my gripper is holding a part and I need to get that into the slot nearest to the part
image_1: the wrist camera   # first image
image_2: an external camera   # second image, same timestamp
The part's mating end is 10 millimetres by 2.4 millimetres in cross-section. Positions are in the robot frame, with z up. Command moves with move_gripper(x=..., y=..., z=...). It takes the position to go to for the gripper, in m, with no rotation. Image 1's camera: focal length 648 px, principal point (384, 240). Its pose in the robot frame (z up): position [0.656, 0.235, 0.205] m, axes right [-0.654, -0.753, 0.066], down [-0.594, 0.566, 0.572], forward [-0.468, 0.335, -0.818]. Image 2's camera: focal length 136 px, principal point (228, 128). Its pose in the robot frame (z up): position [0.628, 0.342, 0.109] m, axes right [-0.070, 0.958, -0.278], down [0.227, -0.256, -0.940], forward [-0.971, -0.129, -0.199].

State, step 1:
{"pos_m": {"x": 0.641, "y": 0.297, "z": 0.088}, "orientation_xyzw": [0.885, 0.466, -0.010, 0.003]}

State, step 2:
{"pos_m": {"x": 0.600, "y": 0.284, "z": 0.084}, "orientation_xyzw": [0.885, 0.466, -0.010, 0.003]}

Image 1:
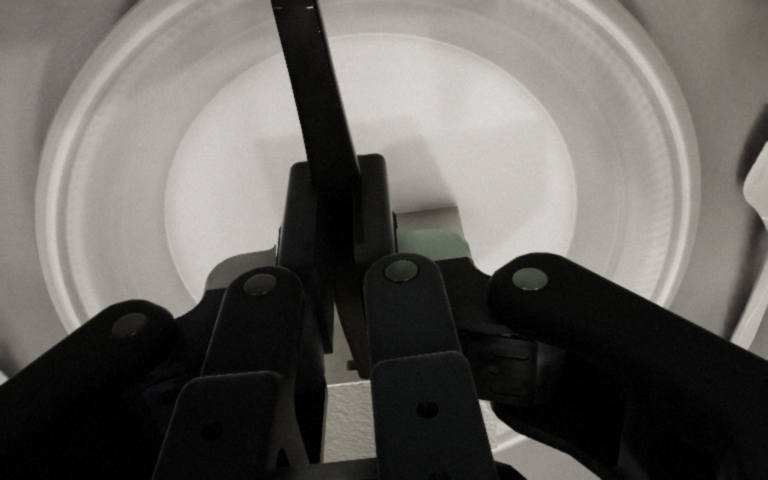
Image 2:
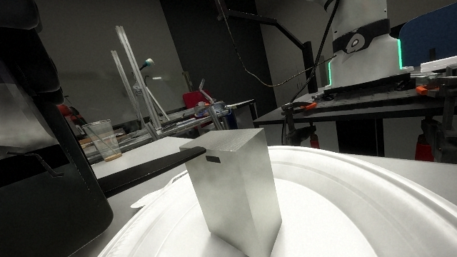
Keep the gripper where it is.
move_gripper(x=0.600, y=0.284, z=0.084)
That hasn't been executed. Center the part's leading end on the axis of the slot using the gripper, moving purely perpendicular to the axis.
move_gripper(x=0.601, y=0.286, z=0.076)
